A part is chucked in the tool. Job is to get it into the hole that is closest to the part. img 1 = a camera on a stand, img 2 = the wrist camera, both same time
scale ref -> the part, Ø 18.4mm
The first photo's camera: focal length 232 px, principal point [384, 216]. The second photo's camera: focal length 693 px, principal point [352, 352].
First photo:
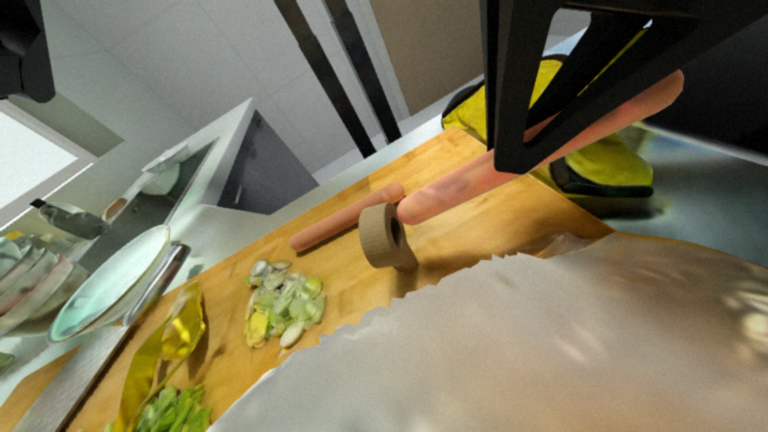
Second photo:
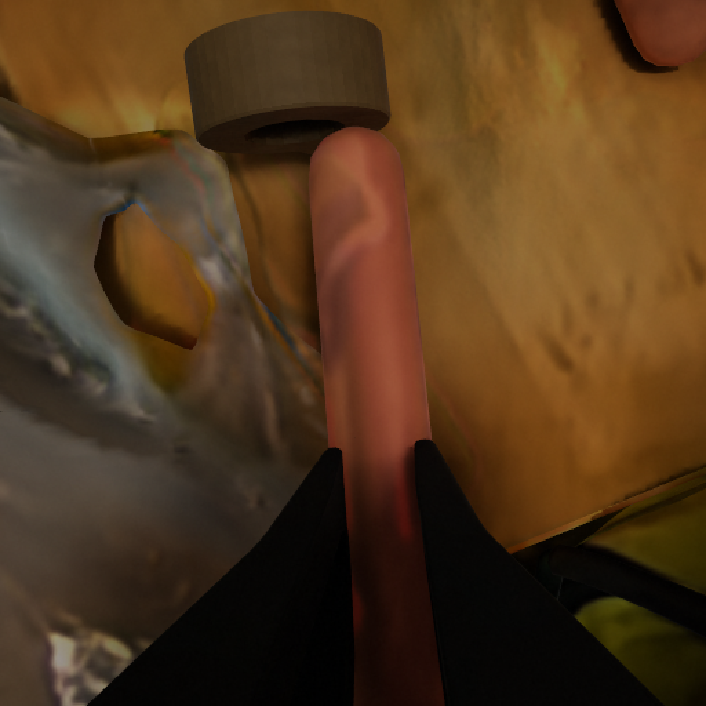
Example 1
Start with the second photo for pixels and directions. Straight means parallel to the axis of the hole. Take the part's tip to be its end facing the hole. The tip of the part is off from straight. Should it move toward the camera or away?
toward
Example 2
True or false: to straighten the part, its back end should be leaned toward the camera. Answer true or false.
false
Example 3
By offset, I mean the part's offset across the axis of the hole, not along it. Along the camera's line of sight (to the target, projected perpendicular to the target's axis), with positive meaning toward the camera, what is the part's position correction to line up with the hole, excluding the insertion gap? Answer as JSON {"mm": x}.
{"mm": -3.2}
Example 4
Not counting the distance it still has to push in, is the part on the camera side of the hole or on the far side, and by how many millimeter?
On the camera side, 3.2 mm.
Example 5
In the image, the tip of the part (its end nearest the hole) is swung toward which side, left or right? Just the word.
right
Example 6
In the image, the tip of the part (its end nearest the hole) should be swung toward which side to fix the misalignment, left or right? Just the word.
left
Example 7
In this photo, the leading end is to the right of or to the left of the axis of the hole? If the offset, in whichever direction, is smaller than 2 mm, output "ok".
right
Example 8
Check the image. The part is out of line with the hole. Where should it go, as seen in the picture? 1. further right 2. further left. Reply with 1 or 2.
2
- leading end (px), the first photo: [399, 217]
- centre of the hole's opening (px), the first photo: [396, 232]
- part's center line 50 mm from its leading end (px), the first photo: [473, 179]
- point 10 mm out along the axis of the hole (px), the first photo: [412, 229]
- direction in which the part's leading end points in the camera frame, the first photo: [-0.77, 0.41, 0.48]
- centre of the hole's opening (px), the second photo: [294, 132]
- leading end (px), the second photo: [351, 131]
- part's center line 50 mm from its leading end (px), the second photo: [374, 381]
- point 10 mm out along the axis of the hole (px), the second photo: [301, 182]
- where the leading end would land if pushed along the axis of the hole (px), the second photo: [350, 122]
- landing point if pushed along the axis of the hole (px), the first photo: [396, 217]
